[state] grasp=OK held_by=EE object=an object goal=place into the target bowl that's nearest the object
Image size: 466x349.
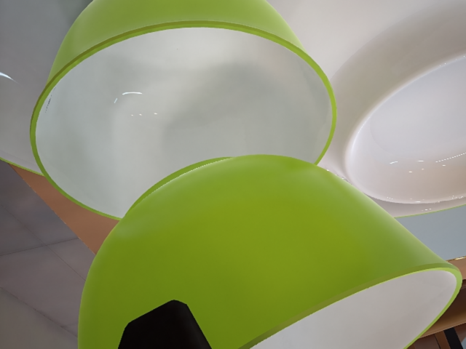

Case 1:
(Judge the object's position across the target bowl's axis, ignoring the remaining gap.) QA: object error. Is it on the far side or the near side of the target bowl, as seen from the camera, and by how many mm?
Far side, 7 mm

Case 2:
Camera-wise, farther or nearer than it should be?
Farther

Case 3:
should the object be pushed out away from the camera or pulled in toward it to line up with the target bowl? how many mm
pulled in toward the camera, 7 mm

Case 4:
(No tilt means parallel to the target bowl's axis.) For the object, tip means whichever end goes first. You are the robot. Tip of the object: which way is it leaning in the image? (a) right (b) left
b

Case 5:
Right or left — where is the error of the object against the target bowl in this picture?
Left

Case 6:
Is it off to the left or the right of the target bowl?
left

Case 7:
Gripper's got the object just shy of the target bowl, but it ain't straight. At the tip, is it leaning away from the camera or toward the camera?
Away

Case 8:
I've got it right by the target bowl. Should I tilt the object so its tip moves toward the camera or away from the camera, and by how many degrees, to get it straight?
Tip toward the camera, 3°
